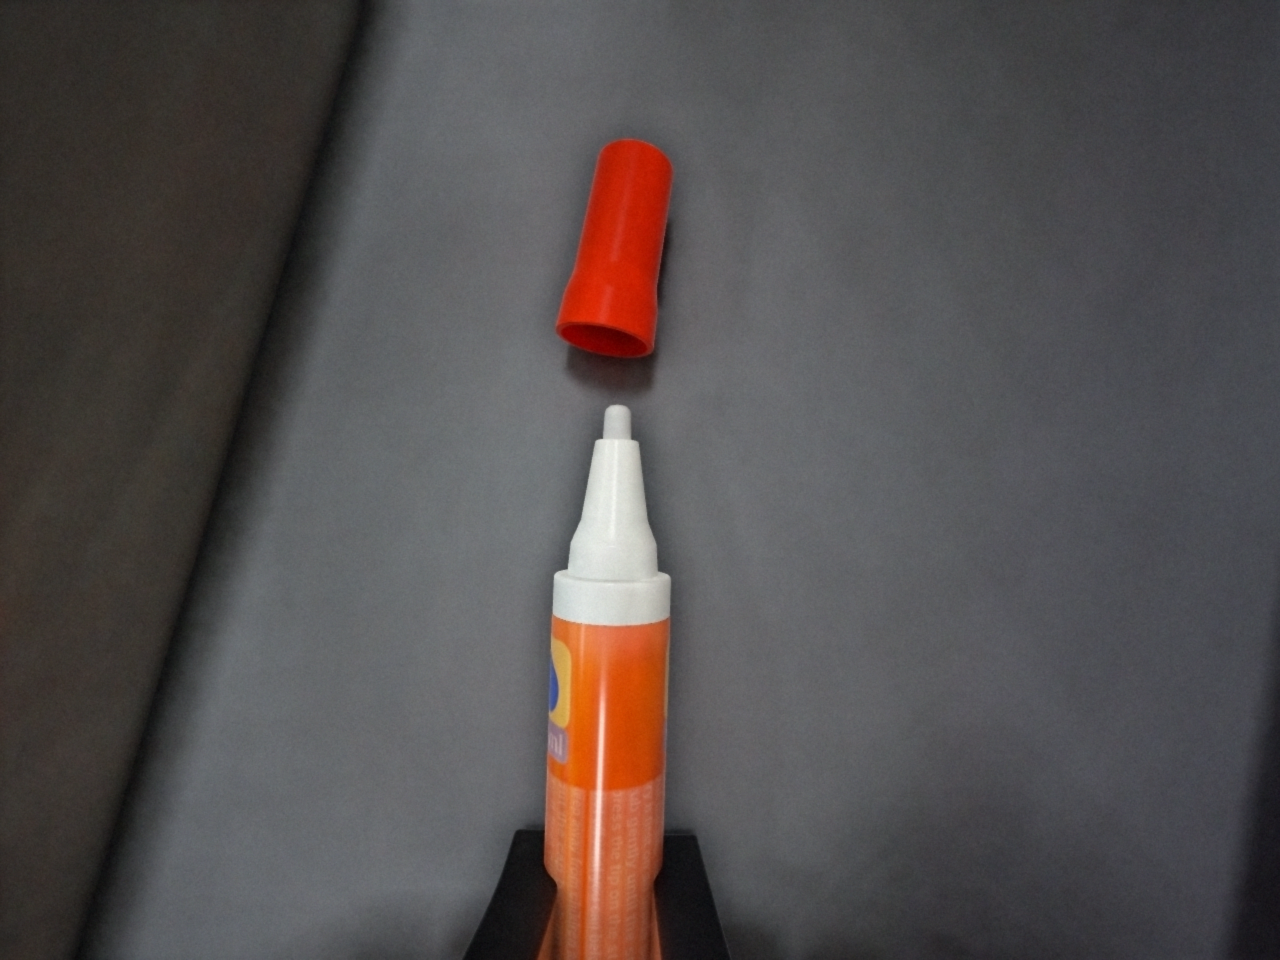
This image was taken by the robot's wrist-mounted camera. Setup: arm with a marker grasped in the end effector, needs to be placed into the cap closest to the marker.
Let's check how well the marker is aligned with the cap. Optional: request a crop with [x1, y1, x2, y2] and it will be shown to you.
[440, 300, 770, 630]
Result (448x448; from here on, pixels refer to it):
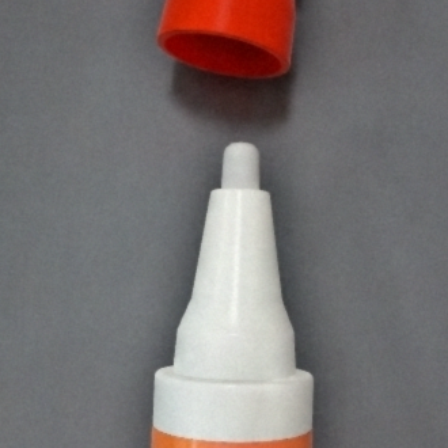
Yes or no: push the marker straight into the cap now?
No. Swing the marker's back end 8° left, pivoting on its leading end. Shift the marker 4 mm left and 3 mm away from the camera. Then slide it straight in.
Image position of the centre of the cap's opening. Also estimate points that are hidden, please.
x=223, y=56
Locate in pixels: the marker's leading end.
x=241, y=143
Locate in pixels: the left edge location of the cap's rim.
x=164, y=44
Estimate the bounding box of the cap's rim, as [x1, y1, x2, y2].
[164, 33, 281, 76]
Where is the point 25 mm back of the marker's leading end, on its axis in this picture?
x=234, y=387
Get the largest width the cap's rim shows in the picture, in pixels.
119 px
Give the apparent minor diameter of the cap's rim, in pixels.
36 px
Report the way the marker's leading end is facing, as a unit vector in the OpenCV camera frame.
[0.03, -1.00, 0.05]
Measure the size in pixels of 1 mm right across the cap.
9.4
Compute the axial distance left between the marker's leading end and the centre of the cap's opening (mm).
9 mm
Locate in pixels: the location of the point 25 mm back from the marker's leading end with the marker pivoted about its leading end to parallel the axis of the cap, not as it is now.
x=198, y=384
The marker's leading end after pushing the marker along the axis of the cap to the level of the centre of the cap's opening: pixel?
x=257, y=54
